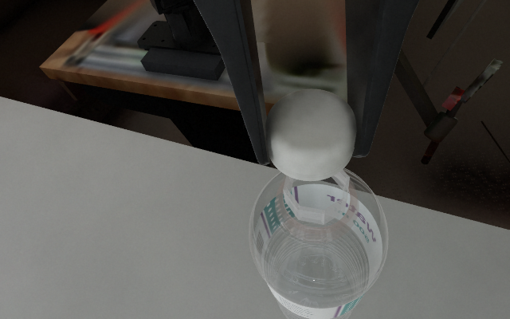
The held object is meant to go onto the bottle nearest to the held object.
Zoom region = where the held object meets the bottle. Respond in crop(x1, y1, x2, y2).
crop(230, 30, 420, 220)
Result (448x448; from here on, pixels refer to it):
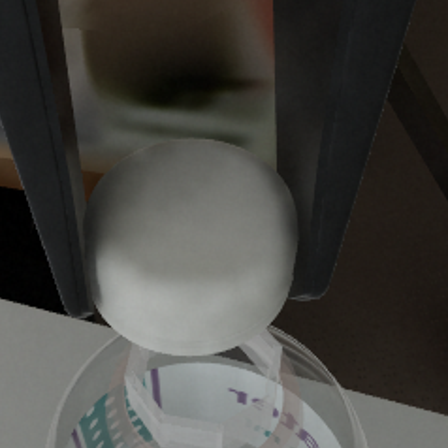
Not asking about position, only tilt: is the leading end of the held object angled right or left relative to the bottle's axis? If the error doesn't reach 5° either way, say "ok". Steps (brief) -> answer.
Leading end at (187, 266)
10 mm back along its center line: (187, 223)
If it were straight, that would be at (186, 220)
The difference has a component of 1.3 px right
At about 7.82 px/mm, that's 1.3 / 7.82 = 0.2 mm
Its rear end leans asin(0.2 / 10) = 1° that way, so its leading end points left
Final answer: ok
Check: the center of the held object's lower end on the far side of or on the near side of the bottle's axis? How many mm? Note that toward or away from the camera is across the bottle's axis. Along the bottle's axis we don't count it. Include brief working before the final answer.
Leading end at (187, 266), bottle at (202, 360)
Gap along the axis ≈ 11.7 mm
Pushed straight on, it lands at (187, 311)
Its miss has a component of 49.3 px to the far side
Scale that way ≈ 5.67 px/mm
Offset = 49.3 / 5.67 = 8.7 mm
Final answer: 8.7 mm to the far side
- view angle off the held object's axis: 34°
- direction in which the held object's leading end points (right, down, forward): [0.14, 0.52, 0.84]
